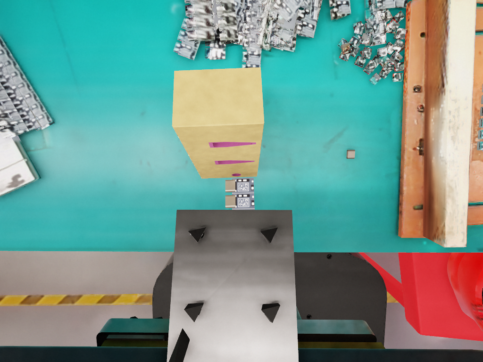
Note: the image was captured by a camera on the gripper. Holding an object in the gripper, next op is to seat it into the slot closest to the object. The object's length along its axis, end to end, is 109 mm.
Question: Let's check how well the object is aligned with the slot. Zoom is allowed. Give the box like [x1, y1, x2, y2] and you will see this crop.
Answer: [180, 130, 280, 230]
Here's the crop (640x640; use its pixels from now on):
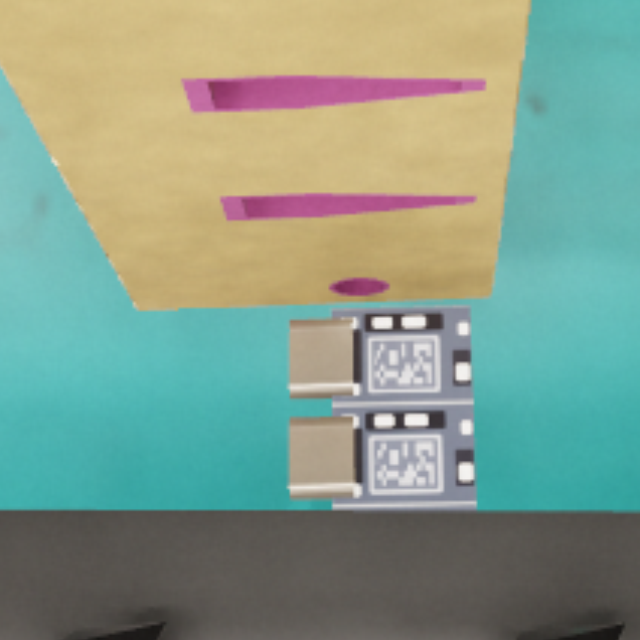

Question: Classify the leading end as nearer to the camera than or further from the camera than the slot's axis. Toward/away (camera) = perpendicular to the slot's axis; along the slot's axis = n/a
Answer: further

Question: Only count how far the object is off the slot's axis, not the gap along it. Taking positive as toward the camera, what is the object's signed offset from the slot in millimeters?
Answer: -1.7 mm

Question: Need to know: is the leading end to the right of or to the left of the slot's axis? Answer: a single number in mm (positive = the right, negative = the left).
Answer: 3.0

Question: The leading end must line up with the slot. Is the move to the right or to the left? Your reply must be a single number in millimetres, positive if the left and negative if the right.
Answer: 3.0

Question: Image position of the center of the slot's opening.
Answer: x=349, y=204

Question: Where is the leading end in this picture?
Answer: x=379, y=308

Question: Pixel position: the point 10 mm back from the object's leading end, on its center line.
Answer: x=382, y=397

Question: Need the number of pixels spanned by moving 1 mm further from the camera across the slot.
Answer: 3.2

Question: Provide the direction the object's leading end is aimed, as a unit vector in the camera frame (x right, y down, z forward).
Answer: [-0.03, -0.96, 0.28]

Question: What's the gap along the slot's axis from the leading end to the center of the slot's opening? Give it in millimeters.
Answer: 11.5 mm

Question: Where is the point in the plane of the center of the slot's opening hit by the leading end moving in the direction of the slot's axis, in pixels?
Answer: x=376, y=208
